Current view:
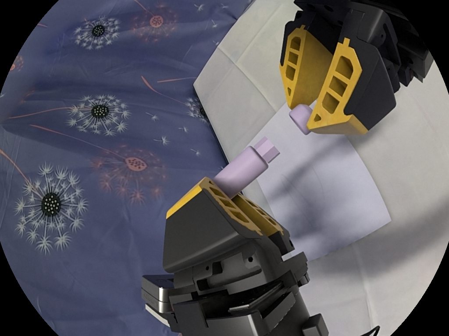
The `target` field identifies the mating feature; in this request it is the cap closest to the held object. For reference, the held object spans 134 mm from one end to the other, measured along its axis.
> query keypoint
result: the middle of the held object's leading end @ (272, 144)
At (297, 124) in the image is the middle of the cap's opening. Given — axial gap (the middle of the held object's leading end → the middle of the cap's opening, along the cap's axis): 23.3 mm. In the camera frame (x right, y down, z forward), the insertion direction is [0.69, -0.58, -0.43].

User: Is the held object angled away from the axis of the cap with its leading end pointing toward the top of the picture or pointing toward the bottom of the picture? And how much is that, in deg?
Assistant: Up, 4 deg
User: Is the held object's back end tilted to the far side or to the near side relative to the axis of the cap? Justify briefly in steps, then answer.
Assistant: Leading end at (272, 144)
50 mm back along its center line: (223, 188)
If it were straight, that would be at (224, 182)
The difference has a component of 4.6 px to the near side
At about 0.62 px/mm, that's 4.6 / 0.62 = 7.4 mm
Its back end leans asin(7.4 / 50) = 9° that way, so its leading end points to the far side
=> Near side
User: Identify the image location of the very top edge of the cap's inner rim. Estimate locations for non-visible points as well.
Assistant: (289, 115)
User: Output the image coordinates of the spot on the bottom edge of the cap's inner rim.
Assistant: (304, 134)
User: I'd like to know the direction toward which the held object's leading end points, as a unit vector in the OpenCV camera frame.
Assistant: [0.70, -0.65, -0.29]
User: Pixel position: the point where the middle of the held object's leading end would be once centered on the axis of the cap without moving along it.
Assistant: (273, 143)
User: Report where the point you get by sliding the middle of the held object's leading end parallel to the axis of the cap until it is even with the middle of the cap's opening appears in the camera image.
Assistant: (297, 124)
